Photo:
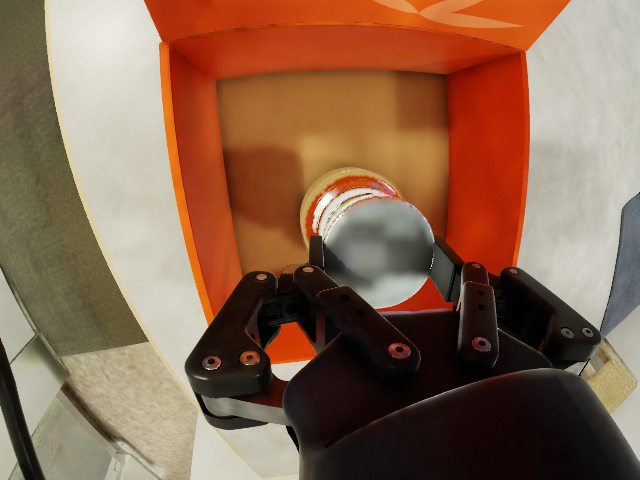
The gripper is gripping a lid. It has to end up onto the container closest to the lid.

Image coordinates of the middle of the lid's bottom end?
(376, 249)
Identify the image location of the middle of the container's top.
(366, 236)
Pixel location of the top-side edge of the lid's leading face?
(378, 194)
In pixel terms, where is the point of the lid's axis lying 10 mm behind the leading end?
(380, 253)
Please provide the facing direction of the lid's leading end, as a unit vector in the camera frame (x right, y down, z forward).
[0.00, -0.19, 0.98]
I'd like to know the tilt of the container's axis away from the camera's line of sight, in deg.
24.8°
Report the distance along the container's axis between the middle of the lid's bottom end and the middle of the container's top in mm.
28.1 mm
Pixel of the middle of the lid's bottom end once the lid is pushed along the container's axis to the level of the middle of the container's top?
(363, 234)
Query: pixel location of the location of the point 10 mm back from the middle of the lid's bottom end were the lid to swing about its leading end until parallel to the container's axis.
(382, 256)
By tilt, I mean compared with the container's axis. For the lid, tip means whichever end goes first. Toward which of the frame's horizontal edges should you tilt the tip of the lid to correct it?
Toward the top edge
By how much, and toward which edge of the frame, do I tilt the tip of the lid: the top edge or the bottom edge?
8.1° toward the top edge
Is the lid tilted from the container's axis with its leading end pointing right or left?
right
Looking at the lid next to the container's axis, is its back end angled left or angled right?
left
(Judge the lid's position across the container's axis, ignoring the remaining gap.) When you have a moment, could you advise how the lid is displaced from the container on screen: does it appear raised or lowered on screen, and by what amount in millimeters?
Raised, 1.8 mm
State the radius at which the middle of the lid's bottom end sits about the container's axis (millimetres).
2.8 mm
